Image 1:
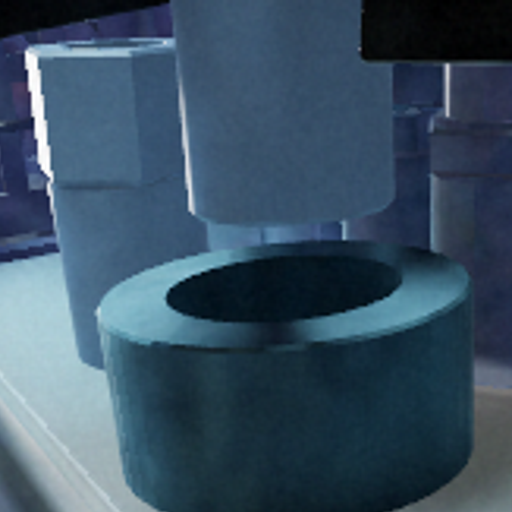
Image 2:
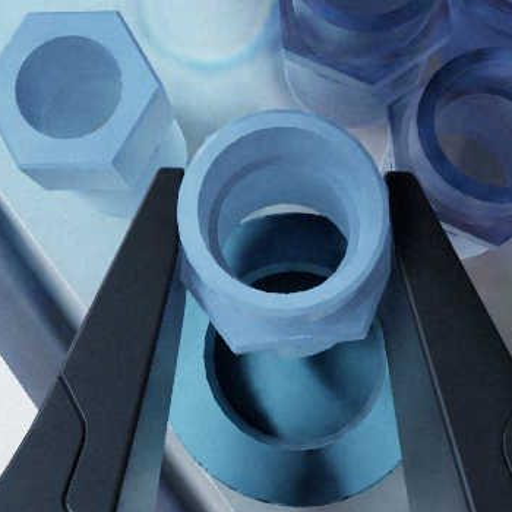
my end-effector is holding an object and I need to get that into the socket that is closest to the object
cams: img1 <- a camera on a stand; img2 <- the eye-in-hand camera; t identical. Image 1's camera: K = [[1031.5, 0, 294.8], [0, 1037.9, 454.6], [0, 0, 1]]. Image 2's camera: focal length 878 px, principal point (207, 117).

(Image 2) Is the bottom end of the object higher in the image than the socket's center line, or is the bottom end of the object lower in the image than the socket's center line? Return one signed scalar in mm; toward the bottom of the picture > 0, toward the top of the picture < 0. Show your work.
Leading end at (286, 270), socket at (293, 353)
Gap along the axis ≈ 7.9 mm
Pushed straight in, it lands at (287, 274)
Its miss has a component of 78.9 px toward the top of the picture
Scale that way ≈ 5.43 px/mm
Offset = 78.9 / 5.43 = 14.5 mm
So: -14.5

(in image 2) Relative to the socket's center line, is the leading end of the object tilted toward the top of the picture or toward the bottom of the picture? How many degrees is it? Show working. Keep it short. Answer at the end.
Leading end at (286, 270)
50 mm back along its center line: (282, 217)
If it were straight, that would be at (276, 232)
The difference has a component of 15.5 px toward the top of the picture
At about 7.78 px/mm, that's 15.5 / 7.78 = 2.0 mm
Its rear end leans asin(2.0 / 50) = 2° that way, so its leading end points toward the bottom of the picture
So: 2° down
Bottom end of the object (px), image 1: (292, 207)
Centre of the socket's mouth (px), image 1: (283, 285)
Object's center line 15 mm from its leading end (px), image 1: (286, 103)
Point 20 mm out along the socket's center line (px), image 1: (271, 139)
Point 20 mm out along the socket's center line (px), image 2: (291, 352)
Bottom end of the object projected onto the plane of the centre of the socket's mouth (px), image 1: (296, 259)

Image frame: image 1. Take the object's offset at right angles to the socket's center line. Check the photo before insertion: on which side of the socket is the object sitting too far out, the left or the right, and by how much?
The right, 2.2 mm

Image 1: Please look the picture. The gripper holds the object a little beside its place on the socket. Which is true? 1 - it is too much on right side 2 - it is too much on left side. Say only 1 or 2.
1

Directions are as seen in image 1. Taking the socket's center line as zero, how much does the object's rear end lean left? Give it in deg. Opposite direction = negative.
-1
